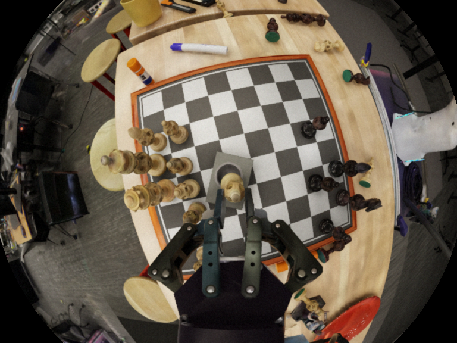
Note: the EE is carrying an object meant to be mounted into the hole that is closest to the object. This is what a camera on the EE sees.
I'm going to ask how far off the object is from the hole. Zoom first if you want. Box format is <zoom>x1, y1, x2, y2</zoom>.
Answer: <zoom>180, 140, 280, 240</zoom>
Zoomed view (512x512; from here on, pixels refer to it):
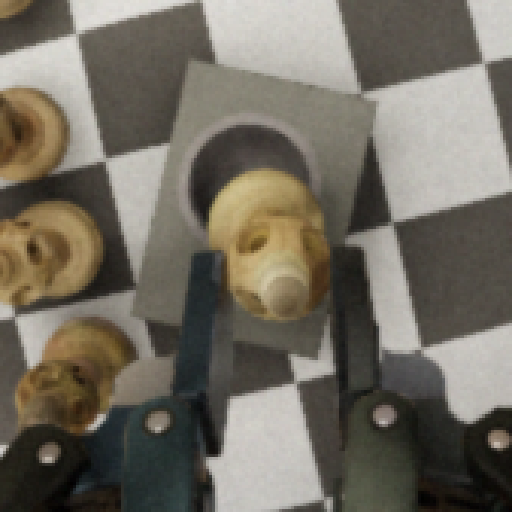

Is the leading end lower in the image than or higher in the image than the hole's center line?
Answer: Lower

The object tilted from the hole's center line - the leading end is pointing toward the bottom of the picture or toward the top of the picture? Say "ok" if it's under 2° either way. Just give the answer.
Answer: Up

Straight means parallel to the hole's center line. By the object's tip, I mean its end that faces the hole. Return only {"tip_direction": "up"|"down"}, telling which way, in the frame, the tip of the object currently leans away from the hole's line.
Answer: {"tip_direction": "up"}

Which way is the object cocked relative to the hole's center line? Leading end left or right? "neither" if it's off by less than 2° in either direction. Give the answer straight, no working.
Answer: Left

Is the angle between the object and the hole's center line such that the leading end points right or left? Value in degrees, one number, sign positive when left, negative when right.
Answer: +4
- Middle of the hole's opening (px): (249, 186)
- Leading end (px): (264, 225)
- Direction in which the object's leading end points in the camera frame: [-0.05, -0.12, 0.99]

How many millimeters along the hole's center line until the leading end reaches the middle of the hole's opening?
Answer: Hard to tell when looking along the axis: probably 3 to 26 mm. A look from the side would settle it.
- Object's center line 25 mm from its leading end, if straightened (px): (264, 232)
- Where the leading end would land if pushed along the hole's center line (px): (264, 224)
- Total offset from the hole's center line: 10 mm
